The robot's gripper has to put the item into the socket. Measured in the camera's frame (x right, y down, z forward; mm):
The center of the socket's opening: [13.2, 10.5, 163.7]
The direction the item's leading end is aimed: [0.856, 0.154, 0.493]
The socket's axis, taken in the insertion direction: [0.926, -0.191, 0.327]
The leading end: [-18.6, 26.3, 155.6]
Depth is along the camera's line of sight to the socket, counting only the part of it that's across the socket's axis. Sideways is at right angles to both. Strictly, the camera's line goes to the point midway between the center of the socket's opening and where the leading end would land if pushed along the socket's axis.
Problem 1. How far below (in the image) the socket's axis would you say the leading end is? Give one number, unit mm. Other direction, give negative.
8.6

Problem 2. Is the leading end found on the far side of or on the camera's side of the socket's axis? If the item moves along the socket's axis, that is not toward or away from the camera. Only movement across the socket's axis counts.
Far side

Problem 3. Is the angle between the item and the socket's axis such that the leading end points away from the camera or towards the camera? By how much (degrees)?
Away, 14°

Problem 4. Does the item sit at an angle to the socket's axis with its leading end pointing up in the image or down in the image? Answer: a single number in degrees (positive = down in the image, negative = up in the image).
17
